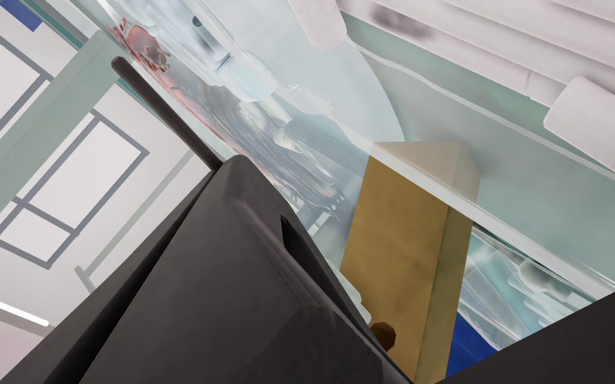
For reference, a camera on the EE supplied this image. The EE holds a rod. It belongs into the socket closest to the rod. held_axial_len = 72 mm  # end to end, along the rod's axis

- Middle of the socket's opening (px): (380, 337)
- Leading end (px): (365, 320)
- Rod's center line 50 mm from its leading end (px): (211, 160)
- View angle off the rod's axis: 44°
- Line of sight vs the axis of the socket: 27°
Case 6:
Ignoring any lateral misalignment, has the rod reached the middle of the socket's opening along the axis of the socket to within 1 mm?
No
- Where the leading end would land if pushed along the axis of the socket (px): (377, 330)
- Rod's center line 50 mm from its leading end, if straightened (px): (229, 215)
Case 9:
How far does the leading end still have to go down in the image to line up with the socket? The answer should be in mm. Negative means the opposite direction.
+1.7
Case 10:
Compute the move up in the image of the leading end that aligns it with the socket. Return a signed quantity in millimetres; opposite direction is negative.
-1.7
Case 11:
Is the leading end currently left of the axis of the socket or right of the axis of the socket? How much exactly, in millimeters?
Left, 0.5 mm
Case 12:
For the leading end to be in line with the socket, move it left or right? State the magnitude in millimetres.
Right, 0.5 mm
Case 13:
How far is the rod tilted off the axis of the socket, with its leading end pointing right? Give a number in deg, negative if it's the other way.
+6
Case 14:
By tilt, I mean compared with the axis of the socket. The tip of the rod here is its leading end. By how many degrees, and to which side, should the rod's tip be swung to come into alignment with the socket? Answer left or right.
6 degrees, left
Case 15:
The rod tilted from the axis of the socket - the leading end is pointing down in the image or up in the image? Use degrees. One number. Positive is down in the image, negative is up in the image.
+14
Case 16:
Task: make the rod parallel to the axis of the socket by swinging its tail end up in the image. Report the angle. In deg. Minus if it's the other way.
-14
